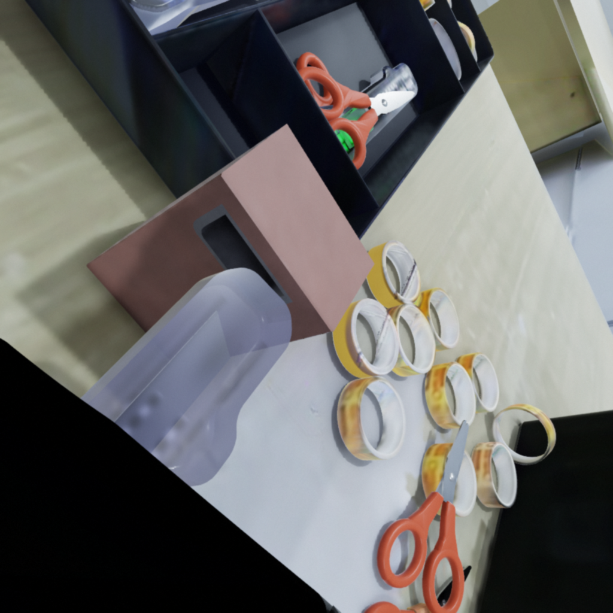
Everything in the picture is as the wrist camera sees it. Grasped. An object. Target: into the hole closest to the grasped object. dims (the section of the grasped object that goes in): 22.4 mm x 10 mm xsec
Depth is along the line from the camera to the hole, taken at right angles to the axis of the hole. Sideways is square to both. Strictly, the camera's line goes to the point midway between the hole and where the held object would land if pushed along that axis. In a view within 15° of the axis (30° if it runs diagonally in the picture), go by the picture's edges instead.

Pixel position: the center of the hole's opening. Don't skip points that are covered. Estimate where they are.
(241, 263)

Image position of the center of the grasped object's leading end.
(262, 293)

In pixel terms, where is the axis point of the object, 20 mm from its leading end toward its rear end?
(204, 359)

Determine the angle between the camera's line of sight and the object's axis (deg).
62.1

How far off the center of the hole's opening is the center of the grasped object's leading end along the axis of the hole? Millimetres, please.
6.6 mm

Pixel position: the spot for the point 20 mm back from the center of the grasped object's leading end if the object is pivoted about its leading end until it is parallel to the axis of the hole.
(211, 353)

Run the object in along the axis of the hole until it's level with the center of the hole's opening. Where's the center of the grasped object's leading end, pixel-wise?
(276, 276)

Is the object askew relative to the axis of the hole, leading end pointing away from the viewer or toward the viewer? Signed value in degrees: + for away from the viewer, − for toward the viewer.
-12.6

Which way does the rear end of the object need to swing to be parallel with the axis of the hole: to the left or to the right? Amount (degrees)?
0.4 degrees right

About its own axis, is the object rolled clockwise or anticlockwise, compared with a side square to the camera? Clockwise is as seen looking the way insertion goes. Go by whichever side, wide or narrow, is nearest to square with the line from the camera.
clockwise

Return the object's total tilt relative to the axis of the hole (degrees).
12.6
